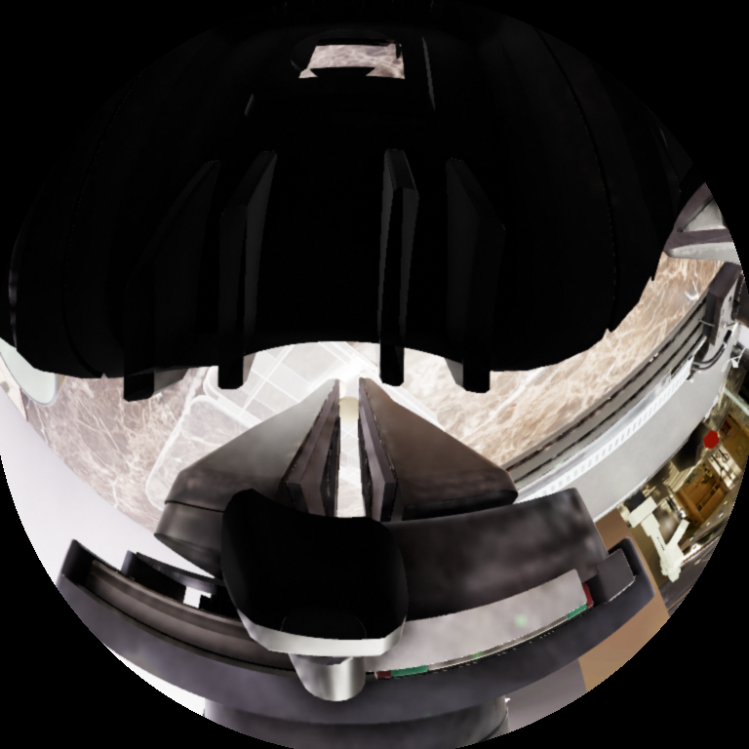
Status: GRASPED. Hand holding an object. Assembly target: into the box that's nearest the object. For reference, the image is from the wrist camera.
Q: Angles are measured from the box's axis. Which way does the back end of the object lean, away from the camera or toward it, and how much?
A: Toward the camera, 12 degrees.
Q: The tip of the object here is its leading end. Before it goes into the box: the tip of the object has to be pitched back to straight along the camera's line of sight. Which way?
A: Toward the lens
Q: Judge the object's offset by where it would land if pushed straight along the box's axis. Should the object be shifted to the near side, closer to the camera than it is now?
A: No
